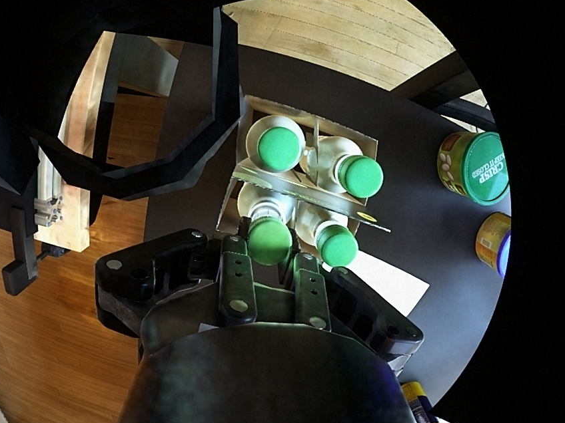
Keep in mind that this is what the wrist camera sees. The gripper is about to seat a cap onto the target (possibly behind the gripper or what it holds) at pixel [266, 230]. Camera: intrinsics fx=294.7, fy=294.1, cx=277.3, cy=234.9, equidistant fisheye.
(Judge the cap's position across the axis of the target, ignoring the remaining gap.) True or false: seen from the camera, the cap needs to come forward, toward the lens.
True

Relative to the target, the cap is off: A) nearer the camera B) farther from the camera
B

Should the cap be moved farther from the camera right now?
No

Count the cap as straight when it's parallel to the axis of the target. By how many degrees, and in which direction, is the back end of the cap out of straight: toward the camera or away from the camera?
8°, toward the camera

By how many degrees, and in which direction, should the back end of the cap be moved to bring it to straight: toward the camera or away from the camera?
8°, away from the camera

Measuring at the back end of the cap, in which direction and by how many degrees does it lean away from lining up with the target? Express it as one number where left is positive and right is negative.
-4°

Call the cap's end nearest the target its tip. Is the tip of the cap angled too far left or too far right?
Too far left
